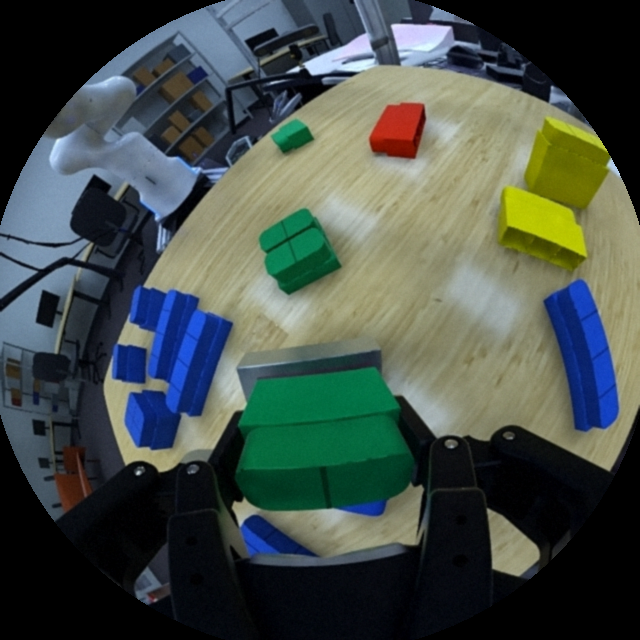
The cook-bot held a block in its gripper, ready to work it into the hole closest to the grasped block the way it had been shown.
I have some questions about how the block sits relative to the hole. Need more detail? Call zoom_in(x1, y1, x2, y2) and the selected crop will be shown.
zoom_in(180, 240, 480, 540)
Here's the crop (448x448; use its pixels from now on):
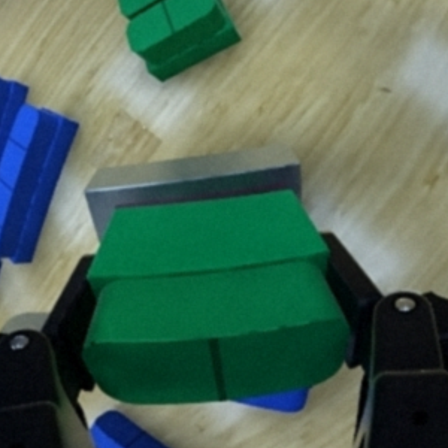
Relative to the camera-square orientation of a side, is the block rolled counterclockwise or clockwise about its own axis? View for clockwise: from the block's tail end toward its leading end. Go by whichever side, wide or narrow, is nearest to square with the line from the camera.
Counterclockwise
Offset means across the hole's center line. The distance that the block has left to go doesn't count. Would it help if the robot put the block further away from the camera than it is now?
Yes
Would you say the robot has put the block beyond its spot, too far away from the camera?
No
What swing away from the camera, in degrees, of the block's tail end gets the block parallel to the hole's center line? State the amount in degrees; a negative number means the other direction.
0.9
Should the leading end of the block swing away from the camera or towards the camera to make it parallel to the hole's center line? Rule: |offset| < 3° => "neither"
neither
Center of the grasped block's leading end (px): (207, 238)
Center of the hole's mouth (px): (206, 232)
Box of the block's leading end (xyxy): [113, 188, 293, 277]
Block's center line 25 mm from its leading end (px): (211, 282)
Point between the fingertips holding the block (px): (210, 269)
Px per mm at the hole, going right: 2.3
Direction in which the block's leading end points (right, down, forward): [-0.04, -0.23, 0.97]
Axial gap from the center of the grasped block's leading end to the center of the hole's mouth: 24.7 mm
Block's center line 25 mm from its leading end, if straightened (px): (211, 283)
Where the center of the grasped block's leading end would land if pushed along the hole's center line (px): (204, 205)
